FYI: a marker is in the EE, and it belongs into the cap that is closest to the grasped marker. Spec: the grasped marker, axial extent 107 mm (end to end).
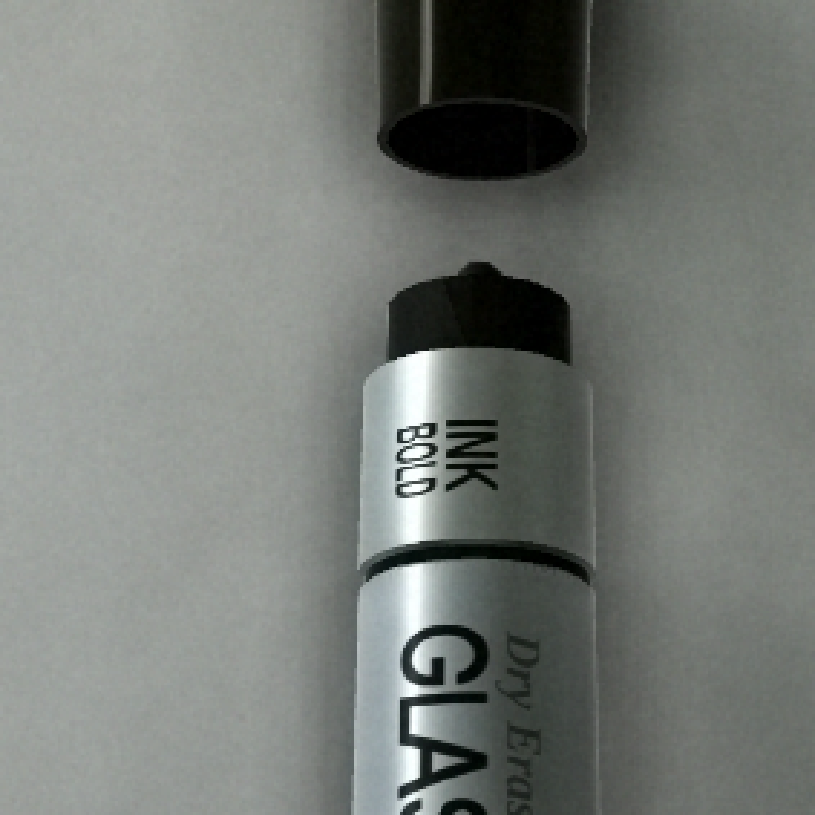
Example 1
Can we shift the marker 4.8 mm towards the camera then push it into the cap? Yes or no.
No. That move goes the wrong way. Swing the marker's back end 3° away from the camera, pivoting on its leading end. Shift the marker 4.8 mm away from the camera. Then slide it straight in.
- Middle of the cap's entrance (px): (482, 140)
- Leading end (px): (479, 262)
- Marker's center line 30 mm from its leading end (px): (477, 680)
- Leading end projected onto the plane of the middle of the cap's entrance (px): (479, 115)
